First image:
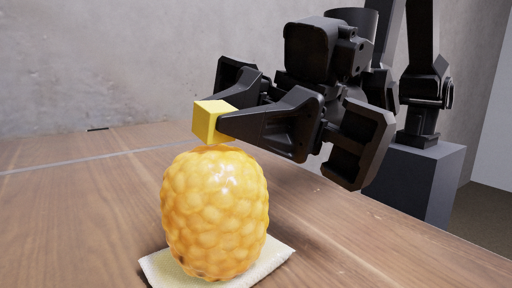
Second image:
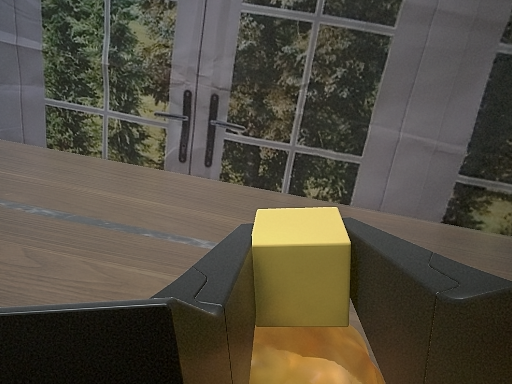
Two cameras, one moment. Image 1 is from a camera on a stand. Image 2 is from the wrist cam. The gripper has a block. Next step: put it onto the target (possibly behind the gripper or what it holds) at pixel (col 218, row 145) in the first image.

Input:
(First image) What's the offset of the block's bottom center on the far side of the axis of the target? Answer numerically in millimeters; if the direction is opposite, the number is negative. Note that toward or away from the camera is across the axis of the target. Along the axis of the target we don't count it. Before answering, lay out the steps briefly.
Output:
The first image: bottom at (213, 136), target at (218, 145)
The second image: bottom at (300, 300), target at (285, 324)
Let g be the gap along the axis, d the offset away from the first image's camera, and s the offset to the right in the first image
s ≈ -3.7 mm
In the first image it looks 7.0 mm out along the axis: 0.95 g + 0.3 d = 7.0
In the second image it looks 2.6 mm across the axis (right is positive): 0.92 d - 0.39 s = 2.6
Solving: g = 7.0 mm, d = 1.3 mm
So: 1.3
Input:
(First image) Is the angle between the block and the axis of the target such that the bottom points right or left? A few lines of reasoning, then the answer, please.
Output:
Bottom at (213, 136)
20 mm back along its center line: (216, 111)
If it were straight, that would be at (212, 110)
The difference has a component of 4.1 px right
At about 1.38 px/mm, that's 4.1 / 1.38 = 3.0 mm
Its tail end leans asin(3.0 / 20) = 9° that way, so its bottom points left
So: Left
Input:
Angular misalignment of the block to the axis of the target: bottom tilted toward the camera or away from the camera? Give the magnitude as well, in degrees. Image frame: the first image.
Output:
9 deg away
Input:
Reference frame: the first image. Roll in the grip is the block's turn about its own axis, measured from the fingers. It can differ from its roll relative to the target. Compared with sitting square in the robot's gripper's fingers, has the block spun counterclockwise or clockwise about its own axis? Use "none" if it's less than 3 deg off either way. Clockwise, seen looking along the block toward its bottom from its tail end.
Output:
Clockwise
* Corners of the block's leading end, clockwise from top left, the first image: (191, 131), (218, 128), (235, 141), (206, 145)
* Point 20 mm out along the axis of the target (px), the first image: (217, 119)
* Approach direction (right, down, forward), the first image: [0.00, 0.96, 0.30]
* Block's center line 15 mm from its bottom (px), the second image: (298, 254)
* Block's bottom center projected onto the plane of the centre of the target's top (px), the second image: (295, 320)
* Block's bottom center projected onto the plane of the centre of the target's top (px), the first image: (213, 145)
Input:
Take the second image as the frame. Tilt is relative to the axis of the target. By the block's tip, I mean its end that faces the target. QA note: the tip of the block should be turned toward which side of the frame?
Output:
Left
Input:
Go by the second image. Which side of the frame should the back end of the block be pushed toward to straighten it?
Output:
Right
